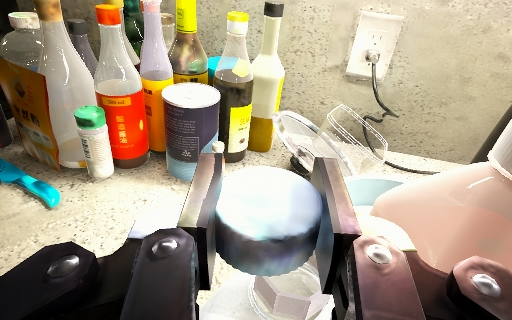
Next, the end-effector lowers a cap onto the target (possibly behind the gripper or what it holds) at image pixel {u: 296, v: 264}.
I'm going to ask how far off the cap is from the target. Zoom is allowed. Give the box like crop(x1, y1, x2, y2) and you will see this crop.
crop(100, 60, 360, 320)
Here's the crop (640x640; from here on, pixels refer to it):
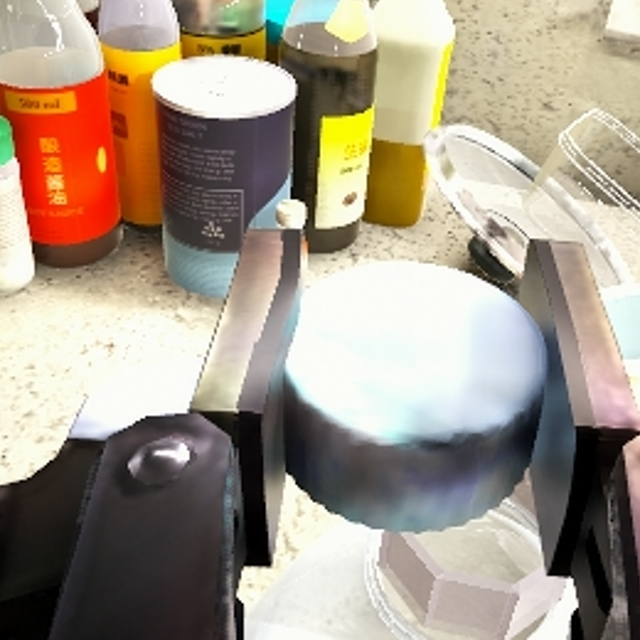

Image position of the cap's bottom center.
(403, 424)

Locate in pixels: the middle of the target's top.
(483, 502)

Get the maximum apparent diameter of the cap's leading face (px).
260

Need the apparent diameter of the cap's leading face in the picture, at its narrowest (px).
195

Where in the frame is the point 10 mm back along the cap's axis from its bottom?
(408, 365)

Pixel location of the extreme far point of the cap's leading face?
(427, 342)

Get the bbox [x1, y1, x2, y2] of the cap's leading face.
[273, 339, 532, 535]

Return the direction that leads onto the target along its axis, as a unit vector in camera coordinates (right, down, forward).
[-0.10, 0.82, 0.56]

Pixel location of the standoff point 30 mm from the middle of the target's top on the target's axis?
(529, 333)

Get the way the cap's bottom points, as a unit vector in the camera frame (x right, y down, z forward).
[-0.05, 0.83, 0.56]

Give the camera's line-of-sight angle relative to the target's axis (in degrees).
40

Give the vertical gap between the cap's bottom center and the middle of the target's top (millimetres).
12.8

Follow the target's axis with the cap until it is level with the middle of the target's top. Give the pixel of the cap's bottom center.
(392, 489)
